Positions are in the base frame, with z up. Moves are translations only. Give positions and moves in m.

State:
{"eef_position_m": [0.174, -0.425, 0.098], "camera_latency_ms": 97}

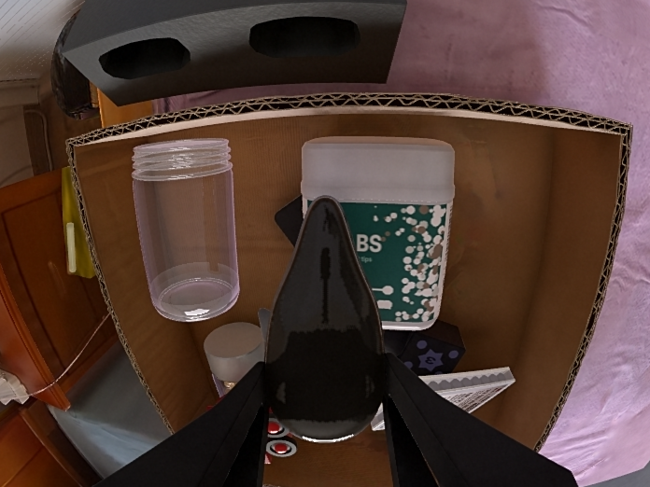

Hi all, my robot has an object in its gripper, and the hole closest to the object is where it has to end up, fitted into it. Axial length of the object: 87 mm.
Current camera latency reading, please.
97 ms
